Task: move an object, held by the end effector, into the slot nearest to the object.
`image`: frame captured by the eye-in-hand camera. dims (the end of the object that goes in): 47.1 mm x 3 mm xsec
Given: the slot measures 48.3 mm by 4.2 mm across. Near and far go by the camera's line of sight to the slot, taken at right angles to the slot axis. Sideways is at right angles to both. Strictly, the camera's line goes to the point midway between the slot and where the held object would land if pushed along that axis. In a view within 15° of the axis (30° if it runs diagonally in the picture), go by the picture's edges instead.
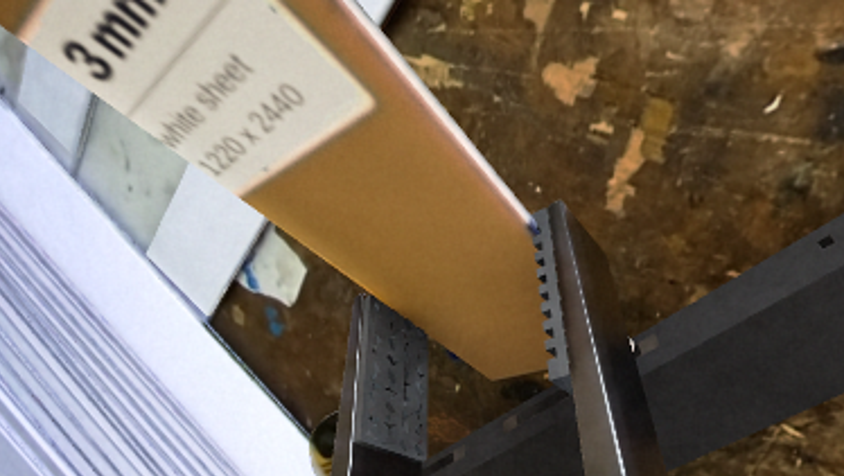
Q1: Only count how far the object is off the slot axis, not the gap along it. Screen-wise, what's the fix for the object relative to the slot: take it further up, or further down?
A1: Take it further down on the screen.
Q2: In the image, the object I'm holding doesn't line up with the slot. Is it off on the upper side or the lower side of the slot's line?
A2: upper
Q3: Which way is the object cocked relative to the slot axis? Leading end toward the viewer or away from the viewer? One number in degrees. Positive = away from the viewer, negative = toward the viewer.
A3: 13
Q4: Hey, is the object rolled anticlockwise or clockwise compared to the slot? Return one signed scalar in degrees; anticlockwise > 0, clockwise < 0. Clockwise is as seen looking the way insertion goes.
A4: -14
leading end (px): (559, 364)
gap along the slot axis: 11.7 mm
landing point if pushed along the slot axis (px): (582, 382)
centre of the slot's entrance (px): (574, 387)
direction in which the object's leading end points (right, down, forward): [0.54, 0.48, 0.69]
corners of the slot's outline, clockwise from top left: (516, 415), (638, 344), (641, 354), (516, 425)
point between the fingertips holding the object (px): (475, 278)
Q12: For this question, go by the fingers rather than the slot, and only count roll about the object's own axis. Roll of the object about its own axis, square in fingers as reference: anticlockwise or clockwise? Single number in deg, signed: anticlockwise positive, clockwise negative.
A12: -6
